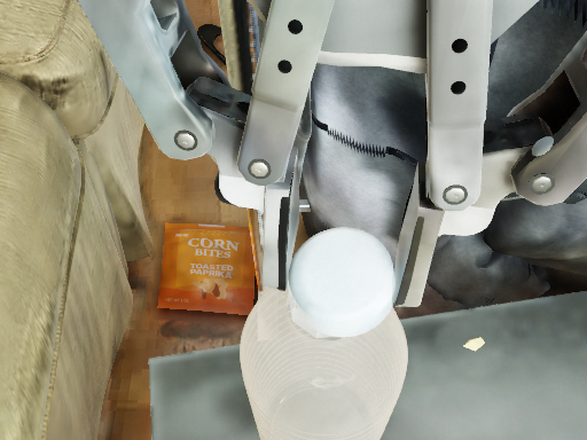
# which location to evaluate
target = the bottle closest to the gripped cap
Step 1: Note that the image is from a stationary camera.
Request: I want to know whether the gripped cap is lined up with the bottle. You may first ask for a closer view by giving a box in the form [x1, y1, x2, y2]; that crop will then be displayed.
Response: [270, 190, 460, 380]
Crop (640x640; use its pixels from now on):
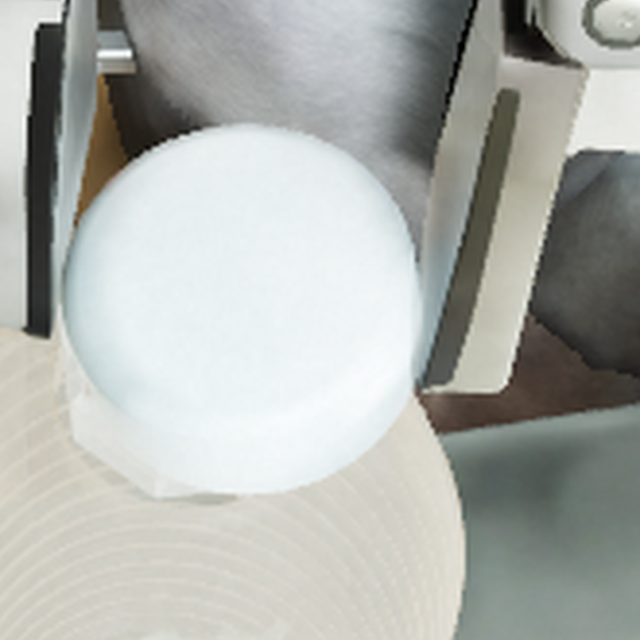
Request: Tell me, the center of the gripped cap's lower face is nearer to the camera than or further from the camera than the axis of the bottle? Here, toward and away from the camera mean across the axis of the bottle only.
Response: Nearer
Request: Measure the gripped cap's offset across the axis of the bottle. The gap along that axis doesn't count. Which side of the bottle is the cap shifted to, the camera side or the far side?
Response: The camera side, 1.5 mm.
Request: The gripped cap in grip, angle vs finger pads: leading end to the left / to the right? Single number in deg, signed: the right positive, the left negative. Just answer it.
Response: 12
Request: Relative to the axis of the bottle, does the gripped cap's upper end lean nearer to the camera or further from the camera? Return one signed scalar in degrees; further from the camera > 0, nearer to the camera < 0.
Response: 0
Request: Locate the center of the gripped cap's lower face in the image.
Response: (252, 337)
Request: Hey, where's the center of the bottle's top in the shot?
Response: (190, 337)
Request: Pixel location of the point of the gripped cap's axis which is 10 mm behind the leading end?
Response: (236, 285)
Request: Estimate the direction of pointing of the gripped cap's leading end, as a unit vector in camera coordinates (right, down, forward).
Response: [0.20, 0.53, 0.82]
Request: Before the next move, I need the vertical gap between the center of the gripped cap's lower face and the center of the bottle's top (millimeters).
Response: 4.9
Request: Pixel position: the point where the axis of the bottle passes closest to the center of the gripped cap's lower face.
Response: (192, 314)
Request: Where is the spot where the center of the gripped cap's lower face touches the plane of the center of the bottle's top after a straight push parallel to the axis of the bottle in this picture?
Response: (249, 360)
